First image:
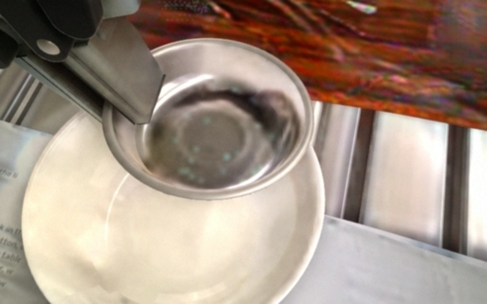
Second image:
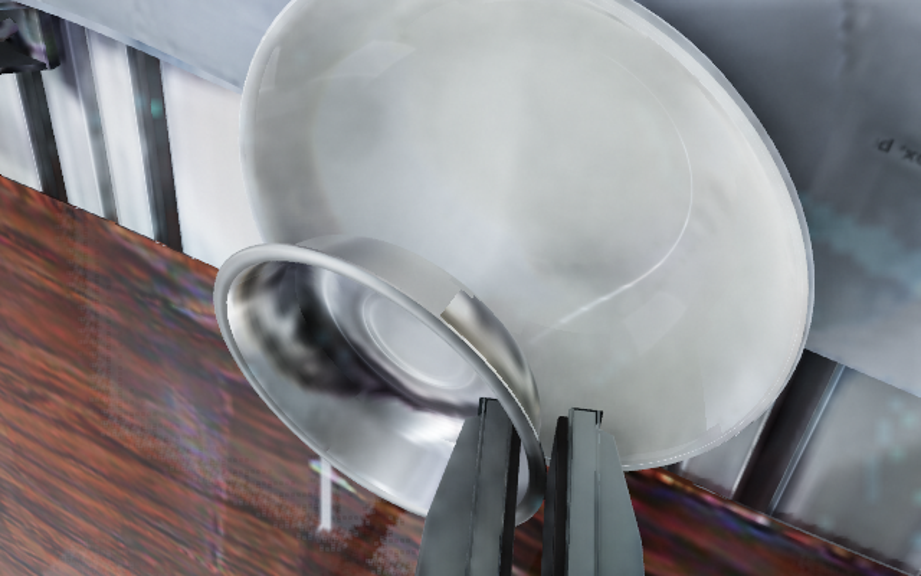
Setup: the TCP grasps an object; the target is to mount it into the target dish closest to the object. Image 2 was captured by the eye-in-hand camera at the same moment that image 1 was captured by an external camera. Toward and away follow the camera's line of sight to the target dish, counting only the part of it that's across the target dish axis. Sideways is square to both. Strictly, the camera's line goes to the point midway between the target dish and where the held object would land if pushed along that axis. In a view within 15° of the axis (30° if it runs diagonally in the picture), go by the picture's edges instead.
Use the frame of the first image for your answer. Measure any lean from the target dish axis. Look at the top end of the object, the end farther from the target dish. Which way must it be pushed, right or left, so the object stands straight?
Left
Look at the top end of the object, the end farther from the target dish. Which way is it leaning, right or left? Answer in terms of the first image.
Right
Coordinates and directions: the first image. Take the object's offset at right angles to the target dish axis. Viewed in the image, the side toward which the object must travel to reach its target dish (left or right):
Left
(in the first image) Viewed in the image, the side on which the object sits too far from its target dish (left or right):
Right
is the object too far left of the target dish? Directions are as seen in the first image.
no
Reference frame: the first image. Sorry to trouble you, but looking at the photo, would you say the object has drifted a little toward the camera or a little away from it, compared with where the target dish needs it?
away
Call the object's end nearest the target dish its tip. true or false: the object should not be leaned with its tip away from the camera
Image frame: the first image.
false
